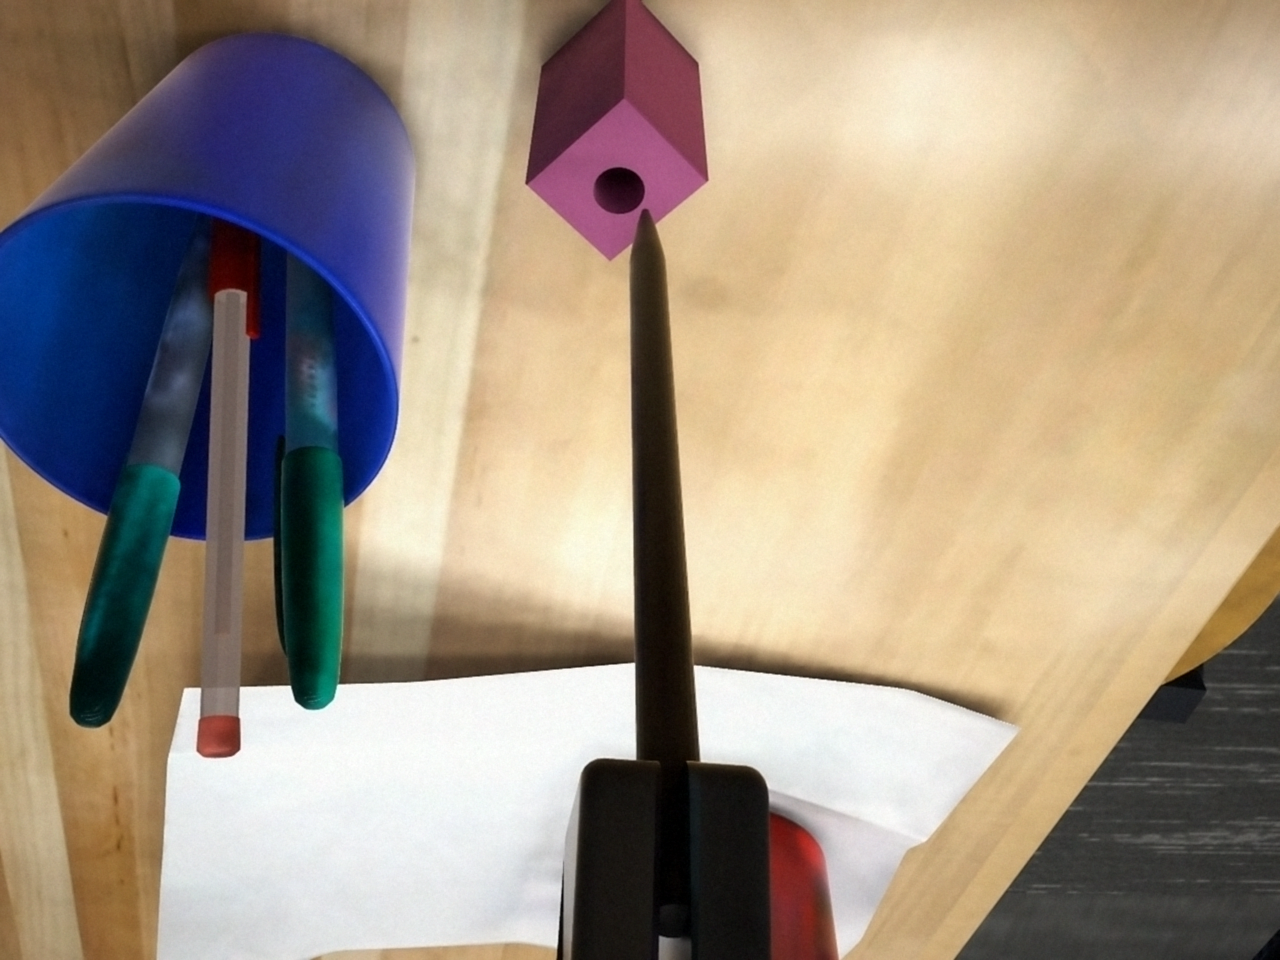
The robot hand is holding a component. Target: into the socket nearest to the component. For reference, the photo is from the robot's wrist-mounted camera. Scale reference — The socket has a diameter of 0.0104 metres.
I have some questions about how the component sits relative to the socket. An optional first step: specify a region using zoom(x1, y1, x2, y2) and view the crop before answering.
zoom(560, 70, 850, 360)
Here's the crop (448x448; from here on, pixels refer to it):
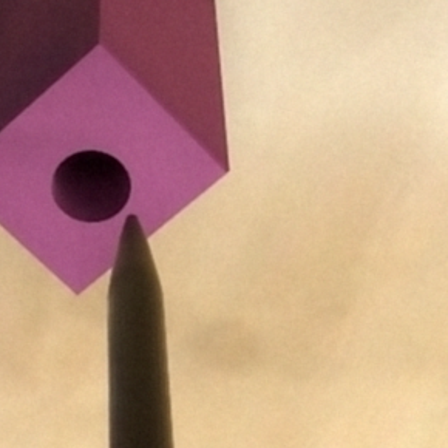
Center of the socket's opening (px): (91, 186)
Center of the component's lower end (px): (132, 220)
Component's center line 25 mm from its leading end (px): (136, 312)
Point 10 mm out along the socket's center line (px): (90, 225)
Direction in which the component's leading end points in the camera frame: [-0.01, -0.57, 0.82]
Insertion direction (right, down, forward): [0.00, -0.66, 0.75]
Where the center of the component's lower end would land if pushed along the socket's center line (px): (131, 119)
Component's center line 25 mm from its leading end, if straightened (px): (133, 336)
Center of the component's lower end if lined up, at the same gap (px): (88, 290)
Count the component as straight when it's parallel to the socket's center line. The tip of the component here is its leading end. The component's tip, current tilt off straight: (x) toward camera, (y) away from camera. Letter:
y
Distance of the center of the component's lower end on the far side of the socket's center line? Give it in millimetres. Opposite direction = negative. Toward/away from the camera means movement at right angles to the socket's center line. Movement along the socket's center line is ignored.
-9.5
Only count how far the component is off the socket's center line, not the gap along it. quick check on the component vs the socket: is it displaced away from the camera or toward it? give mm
toward the camera, 9.5 mm
